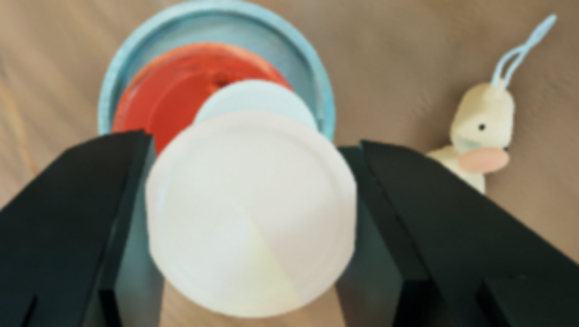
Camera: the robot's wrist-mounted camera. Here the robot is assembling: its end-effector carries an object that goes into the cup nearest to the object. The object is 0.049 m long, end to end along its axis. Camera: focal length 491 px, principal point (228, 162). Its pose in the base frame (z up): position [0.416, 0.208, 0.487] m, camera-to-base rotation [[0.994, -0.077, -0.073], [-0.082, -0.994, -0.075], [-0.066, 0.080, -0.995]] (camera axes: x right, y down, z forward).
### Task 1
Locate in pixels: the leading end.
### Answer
(253, 144)

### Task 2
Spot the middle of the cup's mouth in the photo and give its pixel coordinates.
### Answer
(207, 142)

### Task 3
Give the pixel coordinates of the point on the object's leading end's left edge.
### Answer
(190, 144)

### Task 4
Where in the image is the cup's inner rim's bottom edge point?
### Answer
(208, 231)

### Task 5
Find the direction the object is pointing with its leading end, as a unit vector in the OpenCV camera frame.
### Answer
[0.06, -0.24, 0.97]

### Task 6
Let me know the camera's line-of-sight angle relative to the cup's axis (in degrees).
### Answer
6.6

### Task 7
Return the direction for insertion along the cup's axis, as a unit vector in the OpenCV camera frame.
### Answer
[0.07, -0.08, 0.99]

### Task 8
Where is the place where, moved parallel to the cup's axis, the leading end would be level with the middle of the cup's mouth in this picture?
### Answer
(254, 143)

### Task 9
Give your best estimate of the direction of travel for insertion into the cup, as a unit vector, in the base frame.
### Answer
[0.00, 0.00, -1.00]

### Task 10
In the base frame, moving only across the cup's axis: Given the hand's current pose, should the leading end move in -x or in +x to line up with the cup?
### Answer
-x

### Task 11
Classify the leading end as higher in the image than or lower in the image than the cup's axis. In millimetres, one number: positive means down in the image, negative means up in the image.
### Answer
0.2

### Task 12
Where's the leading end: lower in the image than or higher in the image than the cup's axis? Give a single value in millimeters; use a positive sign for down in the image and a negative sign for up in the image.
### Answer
0.2

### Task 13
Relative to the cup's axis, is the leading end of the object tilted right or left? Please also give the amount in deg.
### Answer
0.2° left

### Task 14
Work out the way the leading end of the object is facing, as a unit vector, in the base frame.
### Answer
[0.01, 0.16, -0.99]

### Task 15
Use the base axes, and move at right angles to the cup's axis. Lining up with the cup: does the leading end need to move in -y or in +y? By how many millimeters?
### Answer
1.1 mm +y

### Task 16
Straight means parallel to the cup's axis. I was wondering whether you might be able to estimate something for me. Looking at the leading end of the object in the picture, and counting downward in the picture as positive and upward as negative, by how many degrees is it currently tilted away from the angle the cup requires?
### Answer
-9.3°
